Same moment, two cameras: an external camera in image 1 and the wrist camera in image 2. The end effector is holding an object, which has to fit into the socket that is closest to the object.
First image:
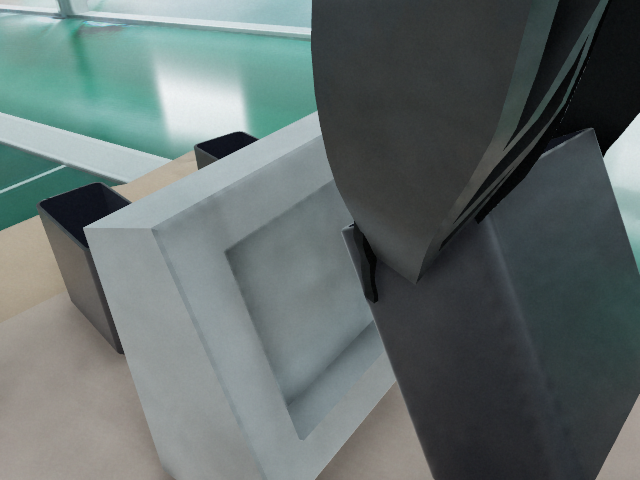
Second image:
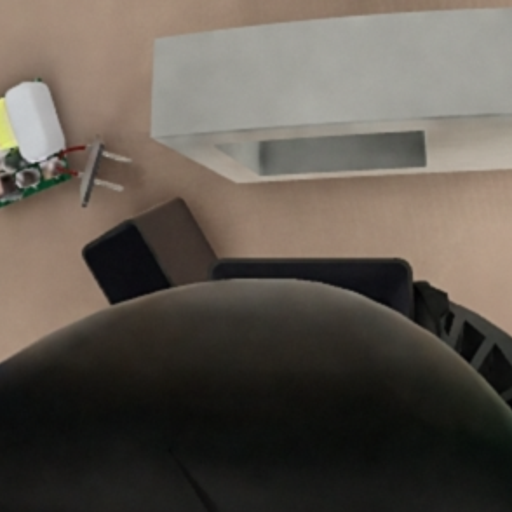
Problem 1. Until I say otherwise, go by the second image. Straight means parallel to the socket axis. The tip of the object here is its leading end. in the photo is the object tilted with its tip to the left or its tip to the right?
right

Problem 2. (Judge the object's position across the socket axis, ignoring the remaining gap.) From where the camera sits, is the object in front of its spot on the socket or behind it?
in front

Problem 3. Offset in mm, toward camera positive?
2.9 mm

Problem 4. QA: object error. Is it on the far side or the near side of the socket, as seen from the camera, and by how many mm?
Near side, 2.9 mm

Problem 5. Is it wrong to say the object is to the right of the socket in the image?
Yes

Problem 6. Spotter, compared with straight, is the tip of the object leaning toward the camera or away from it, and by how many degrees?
Away from the camera, 12.3°

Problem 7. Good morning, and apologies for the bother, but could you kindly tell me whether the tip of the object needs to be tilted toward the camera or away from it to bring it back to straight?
Toward
